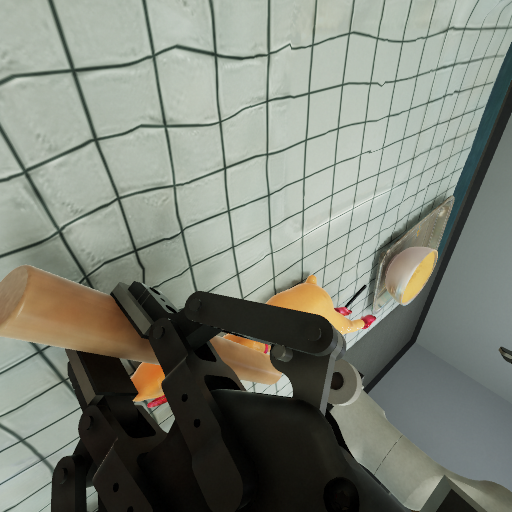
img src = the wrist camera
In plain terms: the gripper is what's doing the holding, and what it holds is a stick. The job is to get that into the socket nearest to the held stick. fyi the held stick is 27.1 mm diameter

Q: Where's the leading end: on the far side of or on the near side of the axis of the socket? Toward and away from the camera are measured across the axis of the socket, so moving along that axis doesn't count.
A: Near side

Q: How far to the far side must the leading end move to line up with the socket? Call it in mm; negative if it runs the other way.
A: +6.7

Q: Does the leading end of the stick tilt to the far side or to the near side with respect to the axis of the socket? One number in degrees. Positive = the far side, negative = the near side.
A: +2.8

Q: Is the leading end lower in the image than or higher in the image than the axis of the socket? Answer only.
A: Lower

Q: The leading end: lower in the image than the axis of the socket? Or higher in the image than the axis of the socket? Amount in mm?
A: 11.7 mm lower
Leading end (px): [270, 370]
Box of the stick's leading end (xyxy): [258, 356, 282, 384]
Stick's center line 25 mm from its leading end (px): [259, 367]
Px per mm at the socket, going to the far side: 0.6
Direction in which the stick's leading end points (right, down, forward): [0.45, 0.42, 0.78]

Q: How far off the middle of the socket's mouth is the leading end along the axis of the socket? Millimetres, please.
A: Unclear from this far: about 208 to 263 mm. A closer look would help.
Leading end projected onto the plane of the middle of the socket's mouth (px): [337, 388]
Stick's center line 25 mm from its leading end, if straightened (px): [258, 367]
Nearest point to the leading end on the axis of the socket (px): [267, 356]
